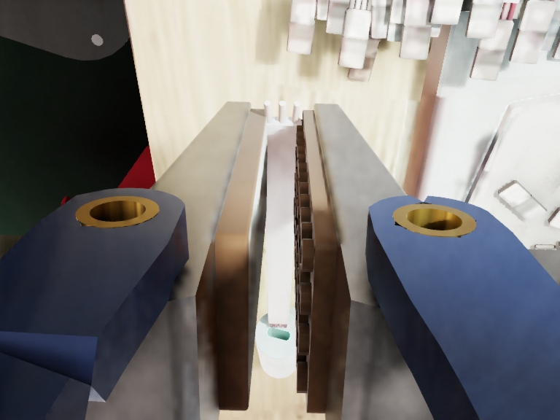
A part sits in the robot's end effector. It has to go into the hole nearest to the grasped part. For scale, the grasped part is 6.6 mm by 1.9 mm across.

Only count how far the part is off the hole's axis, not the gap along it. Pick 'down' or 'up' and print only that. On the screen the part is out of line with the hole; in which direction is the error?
up

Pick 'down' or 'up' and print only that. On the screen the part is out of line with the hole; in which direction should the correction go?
down

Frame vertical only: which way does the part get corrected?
Toward the bottom

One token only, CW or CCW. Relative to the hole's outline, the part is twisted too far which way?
CCW

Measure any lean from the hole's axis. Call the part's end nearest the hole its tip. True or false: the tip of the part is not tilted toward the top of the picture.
True

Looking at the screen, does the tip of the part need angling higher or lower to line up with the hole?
Higher

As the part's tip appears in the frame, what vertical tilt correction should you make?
Tip tilted up
